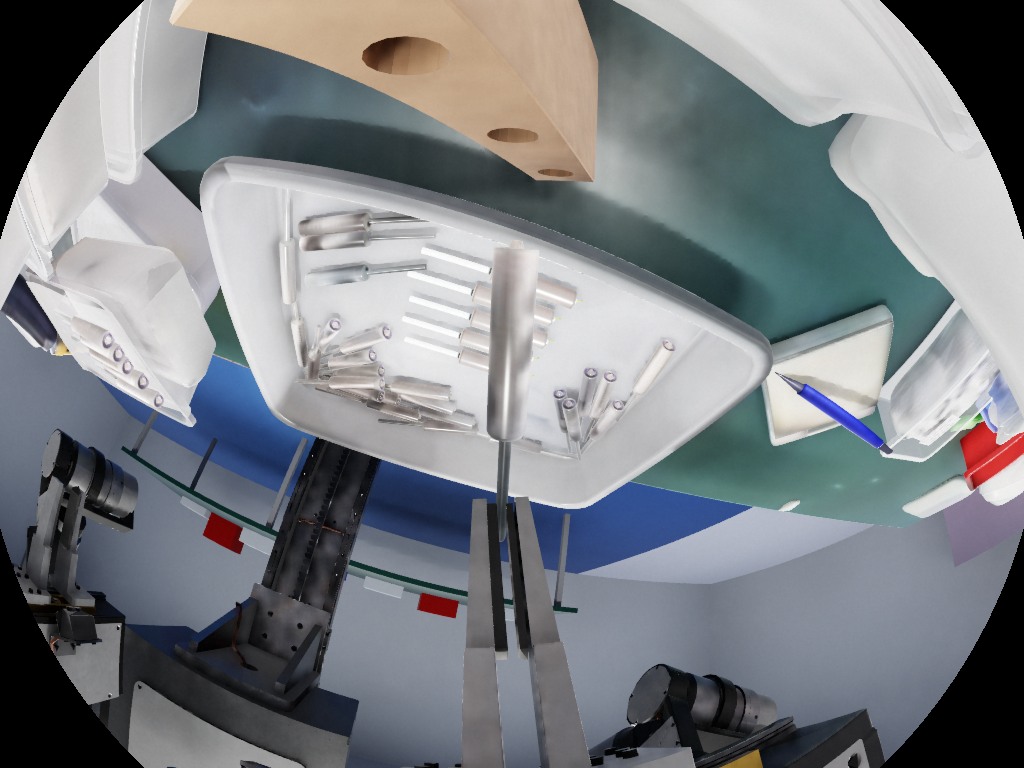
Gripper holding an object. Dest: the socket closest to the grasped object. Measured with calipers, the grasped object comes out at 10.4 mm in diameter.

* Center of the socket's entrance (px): (513, 135)
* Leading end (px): (516, 239)
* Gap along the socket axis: 0.0237 m
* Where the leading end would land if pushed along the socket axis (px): (522, 141)

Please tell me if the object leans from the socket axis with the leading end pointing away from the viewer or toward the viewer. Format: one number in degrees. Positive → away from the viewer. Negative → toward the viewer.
-1

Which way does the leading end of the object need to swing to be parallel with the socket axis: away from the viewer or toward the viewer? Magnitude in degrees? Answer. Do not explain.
Away, 1°

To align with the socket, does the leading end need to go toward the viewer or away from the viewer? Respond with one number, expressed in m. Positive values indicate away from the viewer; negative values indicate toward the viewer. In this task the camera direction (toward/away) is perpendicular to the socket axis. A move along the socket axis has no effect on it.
-0.0044

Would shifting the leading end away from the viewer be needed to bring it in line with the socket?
No

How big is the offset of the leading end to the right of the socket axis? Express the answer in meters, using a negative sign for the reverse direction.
0.0021

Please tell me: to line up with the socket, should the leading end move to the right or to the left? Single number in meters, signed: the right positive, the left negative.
-0.0021
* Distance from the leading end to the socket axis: 0.0048 m
